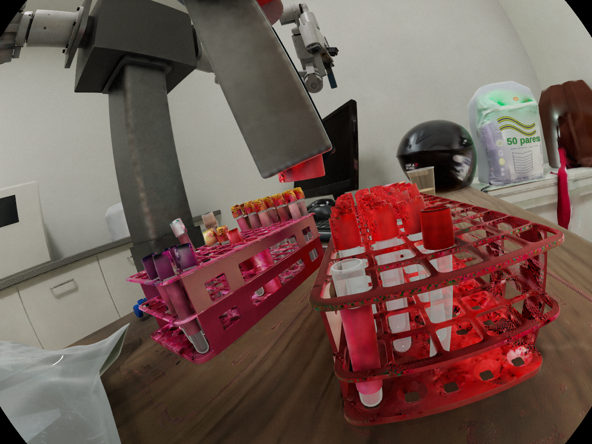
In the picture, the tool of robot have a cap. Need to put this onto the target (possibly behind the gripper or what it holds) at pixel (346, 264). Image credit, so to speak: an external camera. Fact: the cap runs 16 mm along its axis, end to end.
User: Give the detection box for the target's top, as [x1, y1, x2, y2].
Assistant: [330, 258, 363, 271]
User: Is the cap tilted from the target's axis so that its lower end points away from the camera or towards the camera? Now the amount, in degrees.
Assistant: away, 6°
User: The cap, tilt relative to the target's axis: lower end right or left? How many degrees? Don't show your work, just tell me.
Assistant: left, 6°
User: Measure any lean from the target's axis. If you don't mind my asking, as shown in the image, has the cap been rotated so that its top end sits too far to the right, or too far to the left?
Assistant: Its top end sits 6° too far to the right.
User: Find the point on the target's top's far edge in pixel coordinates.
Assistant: (344, 259)
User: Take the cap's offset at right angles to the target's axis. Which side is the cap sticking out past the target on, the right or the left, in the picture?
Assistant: left
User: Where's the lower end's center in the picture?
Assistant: (302, 178)
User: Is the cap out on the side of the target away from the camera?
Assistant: No
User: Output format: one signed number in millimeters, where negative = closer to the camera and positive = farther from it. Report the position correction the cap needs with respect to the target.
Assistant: 1.9
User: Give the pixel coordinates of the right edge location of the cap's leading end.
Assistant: (325, 175)
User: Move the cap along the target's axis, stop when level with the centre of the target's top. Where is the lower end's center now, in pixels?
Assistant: (326, 271)
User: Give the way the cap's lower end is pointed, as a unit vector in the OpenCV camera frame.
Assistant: [0.17, 0.96, 0.23]
